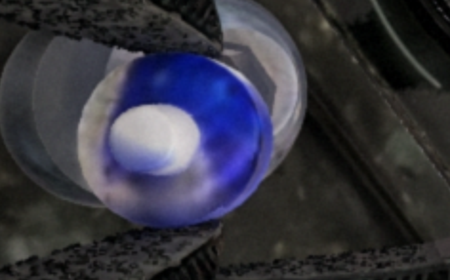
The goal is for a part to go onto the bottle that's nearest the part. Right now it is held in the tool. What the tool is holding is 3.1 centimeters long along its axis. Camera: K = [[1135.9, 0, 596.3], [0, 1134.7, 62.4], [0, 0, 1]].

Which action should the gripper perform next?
Swing the part's back end 24.6° right, pivoting on its leading end. Move the part 5.9 mm right and 7.4 mm up in the image. Then guide it straight on.
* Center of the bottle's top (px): [213, 100]
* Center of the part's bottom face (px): [188, 139]
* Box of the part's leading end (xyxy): [102, 57, 273, 223]
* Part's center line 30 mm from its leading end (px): [143, 138]
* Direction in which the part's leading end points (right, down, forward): [-0.12, 0.07, 0.99]

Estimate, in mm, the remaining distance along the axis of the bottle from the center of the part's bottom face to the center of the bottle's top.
Unclear from nearly end-on: about 4 to 28 mm. A side view would help.
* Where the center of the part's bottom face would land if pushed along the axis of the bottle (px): [179, 139]
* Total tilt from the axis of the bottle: 24.6°
